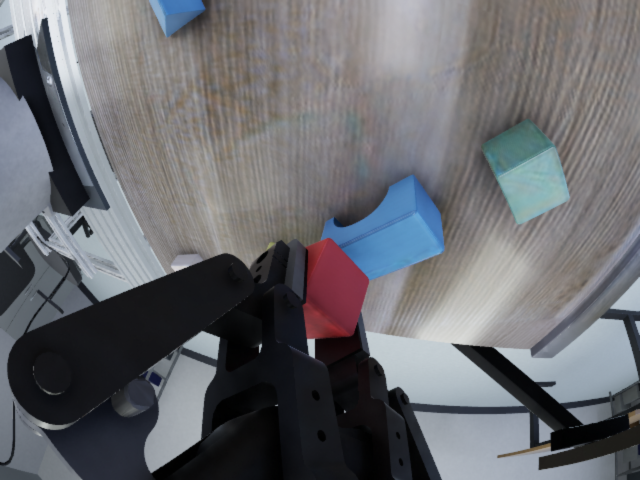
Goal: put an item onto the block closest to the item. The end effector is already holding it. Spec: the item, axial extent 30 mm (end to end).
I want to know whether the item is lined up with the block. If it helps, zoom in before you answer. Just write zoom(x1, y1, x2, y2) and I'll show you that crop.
zoom(160, 50, 480, 370)
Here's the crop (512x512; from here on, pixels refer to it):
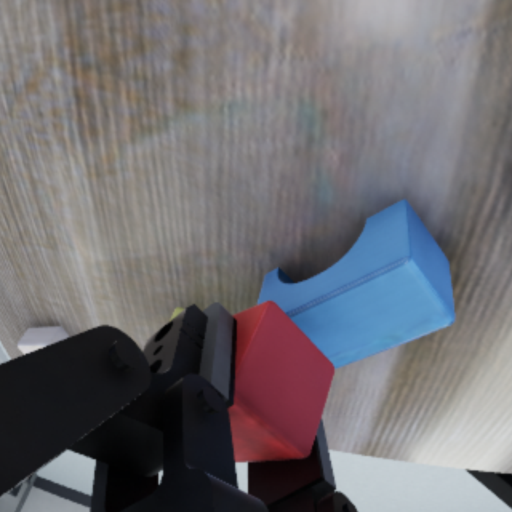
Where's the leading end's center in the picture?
(267, 345)
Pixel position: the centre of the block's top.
(348, 330)
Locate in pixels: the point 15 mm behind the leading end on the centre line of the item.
(249, 387)
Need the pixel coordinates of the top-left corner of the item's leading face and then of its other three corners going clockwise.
(201, 325), (270, 294), (337, 366), (265, 385)
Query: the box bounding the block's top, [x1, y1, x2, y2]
[246, 257, 457, 382]
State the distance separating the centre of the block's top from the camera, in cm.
14.0 cm
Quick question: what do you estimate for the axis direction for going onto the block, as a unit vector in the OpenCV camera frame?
[0.22, -0.69, 0.69]
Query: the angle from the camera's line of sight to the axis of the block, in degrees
47
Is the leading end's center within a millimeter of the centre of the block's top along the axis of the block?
no
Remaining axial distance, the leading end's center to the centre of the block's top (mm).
14.2 mm
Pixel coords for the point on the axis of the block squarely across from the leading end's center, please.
(343, 366)
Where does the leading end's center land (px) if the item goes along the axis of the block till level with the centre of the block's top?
(277, 310)
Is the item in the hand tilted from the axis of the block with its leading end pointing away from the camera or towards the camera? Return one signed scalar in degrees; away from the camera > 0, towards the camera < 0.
-1
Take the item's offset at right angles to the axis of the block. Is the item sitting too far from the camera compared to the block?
No
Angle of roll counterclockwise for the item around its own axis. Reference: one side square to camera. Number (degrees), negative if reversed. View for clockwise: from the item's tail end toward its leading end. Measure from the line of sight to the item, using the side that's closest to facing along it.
-33
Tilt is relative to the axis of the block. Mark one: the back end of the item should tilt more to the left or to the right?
right
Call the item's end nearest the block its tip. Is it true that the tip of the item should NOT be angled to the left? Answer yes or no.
no
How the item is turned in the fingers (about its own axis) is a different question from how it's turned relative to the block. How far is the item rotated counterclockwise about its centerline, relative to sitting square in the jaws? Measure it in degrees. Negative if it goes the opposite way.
0
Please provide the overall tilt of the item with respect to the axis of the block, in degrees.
7
